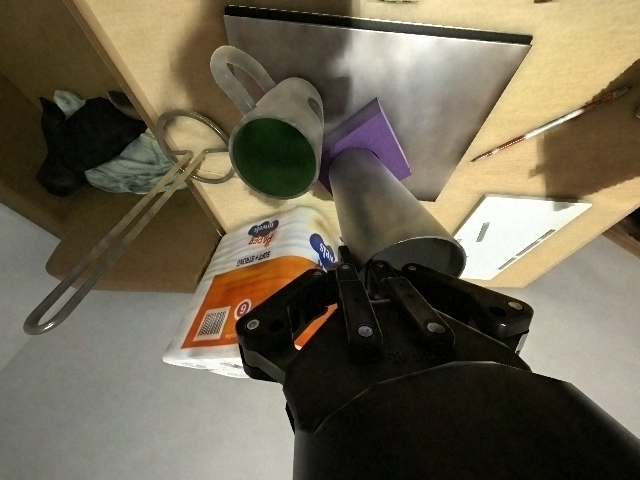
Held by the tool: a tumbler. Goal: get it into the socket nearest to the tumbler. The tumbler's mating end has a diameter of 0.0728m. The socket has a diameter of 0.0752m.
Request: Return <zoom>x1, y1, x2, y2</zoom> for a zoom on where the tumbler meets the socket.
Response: <zoom>240, 70, 520, 350</zoom>
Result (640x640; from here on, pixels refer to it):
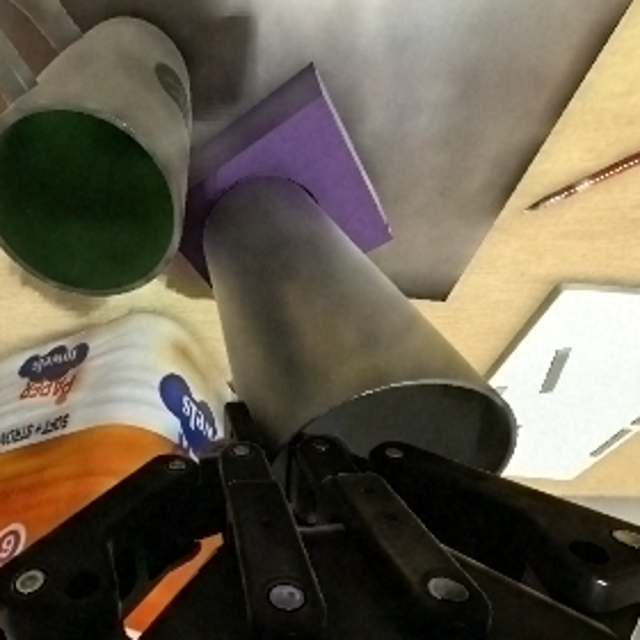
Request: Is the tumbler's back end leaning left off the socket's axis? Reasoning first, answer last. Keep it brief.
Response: Leading end at [259, 235]
50 mm back along its center line: [278, 272]
If it were straight, that would be at [263, 286]
The difference has a component of 16.5 px right
At about 1.86 px/mm, that's 16.5 / 1.86 = 8.9 mm
Its back end leans asin(8.9 / 50) = 10° that way, so its leading end points left
=> No
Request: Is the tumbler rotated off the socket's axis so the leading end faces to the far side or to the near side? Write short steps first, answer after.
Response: Leading end at [259, 235]
50 mm back along its center line: [278, 272]
If it were straight, that would be at [263, 286]
The difference has a component of 10.7 px to the near side
At about 1.48 px/mm, that's 10.7 / 1.48 = 7.2 mm
Its back end leans asin(7.2 / 50) = 8° that way, so its leading end points to the far side
=> Far side
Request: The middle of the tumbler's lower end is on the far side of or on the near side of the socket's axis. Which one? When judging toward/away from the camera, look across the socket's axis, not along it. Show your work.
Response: Leading end at [259, 235], socket at [262, 233]
Gap along the axis ≈ 10.5 mm
Pushed straight in, it lands at [259, 226]
Its miss has a component of 7.2 px to the near side
Scale that way ≈ 1.39 px/mm
Offset = 7.2 / 1.39 = 5.2 mm
=> Near side
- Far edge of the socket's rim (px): [265, 280]
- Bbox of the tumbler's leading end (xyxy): [203, 175, 316, 287]
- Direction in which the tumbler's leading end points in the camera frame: [-0.08, -0.64, 0.76]
